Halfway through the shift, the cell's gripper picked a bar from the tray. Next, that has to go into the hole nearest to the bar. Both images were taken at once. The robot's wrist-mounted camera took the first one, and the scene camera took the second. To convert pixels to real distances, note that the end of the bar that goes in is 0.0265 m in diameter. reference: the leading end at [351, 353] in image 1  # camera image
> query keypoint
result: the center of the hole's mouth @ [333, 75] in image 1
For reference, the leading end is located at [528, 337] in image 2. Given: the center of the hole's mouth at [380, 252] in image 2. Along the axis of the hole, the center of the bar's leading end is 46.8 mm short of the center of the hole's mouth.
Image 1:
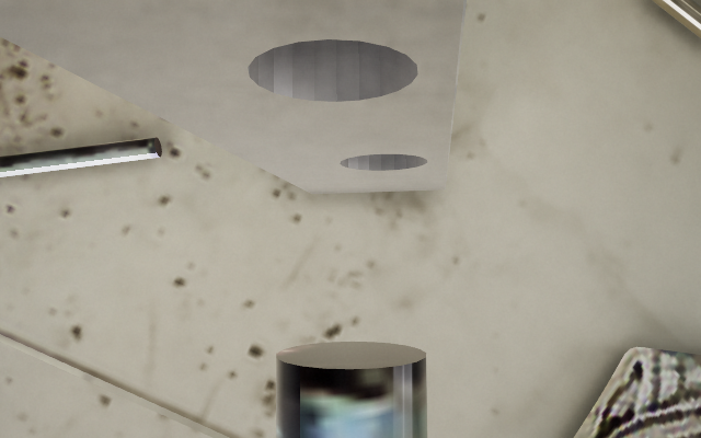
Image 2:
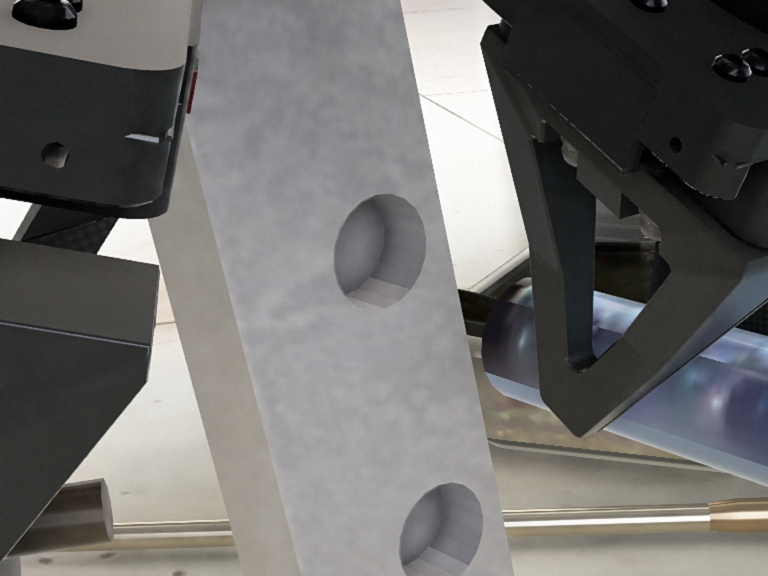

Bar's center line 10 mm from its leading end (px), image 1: [351, 410]
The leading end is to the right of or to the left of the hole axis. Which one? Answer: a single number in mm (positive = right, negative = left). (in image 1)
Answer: 2.6
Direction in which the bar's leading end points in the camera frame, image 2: [-0.62, -0.18, 0.77]
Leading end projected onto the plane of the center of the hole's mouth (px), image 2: [392, 295]
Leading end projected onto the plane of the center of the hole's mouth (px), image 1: [348, 97]
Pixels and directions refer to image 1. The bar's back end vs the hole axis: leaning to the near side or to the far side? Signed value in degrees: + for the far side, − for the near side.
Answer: 0
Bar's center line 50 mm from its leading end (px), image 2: [704, 391]
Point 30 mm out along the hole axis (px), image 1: [334, 259]
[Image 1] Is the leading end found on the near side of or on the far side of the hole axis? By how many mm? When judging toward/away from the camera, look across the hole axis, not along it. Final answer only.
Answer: Far side, 11.2 mm
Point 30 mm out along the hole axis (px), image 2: [465, 275]
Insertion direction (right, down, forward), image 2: [-0.62, -0.19, 0.76]
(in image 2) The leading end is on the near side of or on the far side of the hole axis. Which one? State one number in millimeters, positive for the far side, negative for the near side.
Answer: 7.1
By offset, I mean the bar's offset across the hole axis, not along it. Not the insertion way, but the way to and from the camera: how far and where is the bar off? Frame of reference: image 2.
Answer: 7.1 mm too far from the camera
